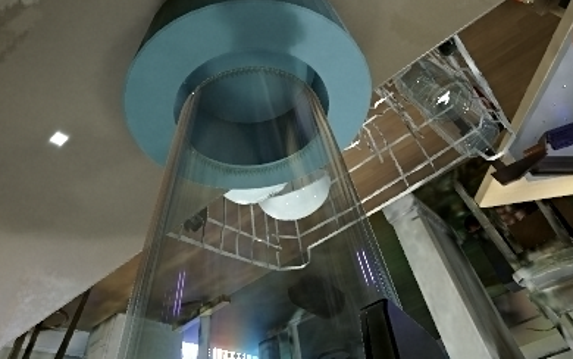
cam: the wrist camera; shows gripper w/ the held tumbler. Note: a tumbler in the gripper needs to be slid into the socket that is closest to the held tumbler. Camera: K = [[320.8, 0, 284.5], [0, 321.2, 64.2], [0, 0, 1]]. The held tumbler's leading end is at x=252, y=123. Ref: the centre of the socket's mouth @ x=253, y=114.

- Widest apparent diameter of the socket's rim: 156 px
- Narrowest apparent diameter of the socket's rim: 116 px
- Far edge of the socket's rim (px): x=257, y=165
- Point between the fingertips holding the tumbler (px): x=276, y=350
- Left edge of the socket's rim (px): x=174, y=121
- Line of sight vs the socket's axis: 42°
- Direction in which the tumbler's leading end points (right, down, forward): [-0.13, -0.55, 0.83]
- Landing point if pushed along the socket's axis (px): x=252, y=119
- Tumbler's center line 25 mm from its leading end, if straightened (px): x=256, y=167
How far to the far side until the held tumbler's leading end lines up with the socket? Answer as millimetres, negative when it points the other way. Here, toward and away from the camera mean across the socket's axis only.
-2.9
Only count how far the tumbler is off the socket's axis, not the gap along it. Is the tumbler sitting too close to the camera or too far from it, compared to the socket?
Too far
